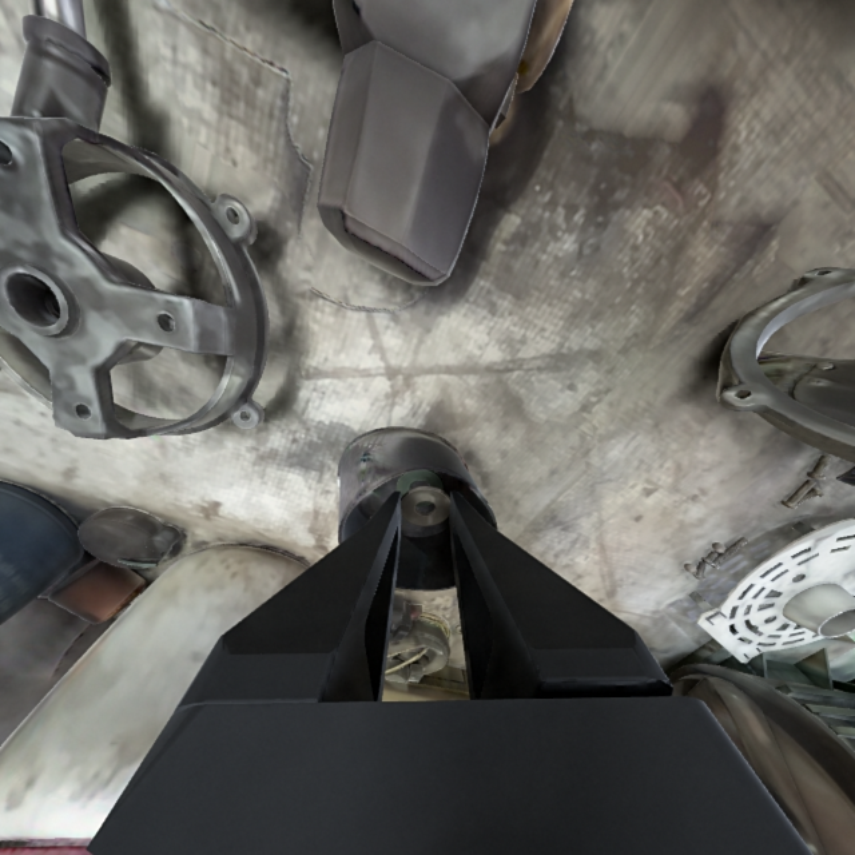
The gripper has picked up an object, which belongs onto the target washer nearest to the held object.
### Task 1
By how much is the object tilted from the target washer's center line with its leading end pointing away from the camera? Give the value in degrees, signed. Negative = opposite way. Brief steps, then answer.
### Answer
If it were straight, the object would be seen about 42° from end-on
It's seen about 48° from end-on
Its rear end leans 48 - 42 = 6° away from the camera, so its leading end points towards the camera
Final answer: -6
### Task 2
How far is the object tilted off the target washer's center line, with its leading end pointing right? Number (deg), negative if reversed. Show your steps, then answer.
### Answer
Leading end at (425,505)
10 mm back along its center line: (425,523)
If it were straight, that would be at (426,522)
The difference has a component of 0.4 px left
At about 2.4 px/mm, that's 0.4 / 2.4 = 0.2 mm
Its rear end leans asin(0.2 / 10) = 1° that way, so its leading end points right
Final answer: 1
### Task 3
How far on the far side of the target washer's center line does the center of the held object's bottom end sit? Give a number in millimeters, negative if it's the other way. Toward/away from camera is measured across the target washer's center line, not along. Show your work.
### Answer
Leading end at (425,505), target washer at (420,488)
Gap along the axis ≈ 23.5 mm
Pushed straight on, it lands at (424,474)
Its miss has a component of 14.3 px towards the camera
Scale that way ≈ 1.49 px/mm
Offset = 14.3 / 1.49 = 9.6 mm
Final answer: -9.6
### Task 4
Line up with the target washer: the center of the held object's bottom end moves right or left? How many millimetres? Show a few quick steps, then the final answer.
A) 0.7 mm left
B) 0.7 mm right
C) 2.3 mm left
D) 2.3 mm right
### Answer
Leading end at (425,505), target washer at (420,488)
Gap along the axis ≈ 23.5 mm
Pushed straight on, it lands at (424,474)
Its miss has a component of 4.3 px right
Scale that way ≈ 1.83 px/mm
Offset = 4.3 / 1.83 = 2.3 mm
Final answer: C
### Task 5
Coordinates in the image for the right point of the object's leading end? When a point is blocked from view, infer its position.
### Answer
(451,504)
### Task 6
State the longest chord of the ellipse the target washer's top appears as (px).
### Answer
48 px
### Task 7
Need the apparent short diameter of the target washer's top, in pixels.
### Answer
38 px
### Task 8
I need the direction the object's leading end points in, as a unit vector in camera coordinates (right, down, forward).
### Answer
[-0.02, -0.51, 0.86]
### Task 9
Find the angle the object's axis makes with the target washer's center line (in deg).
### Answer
5°
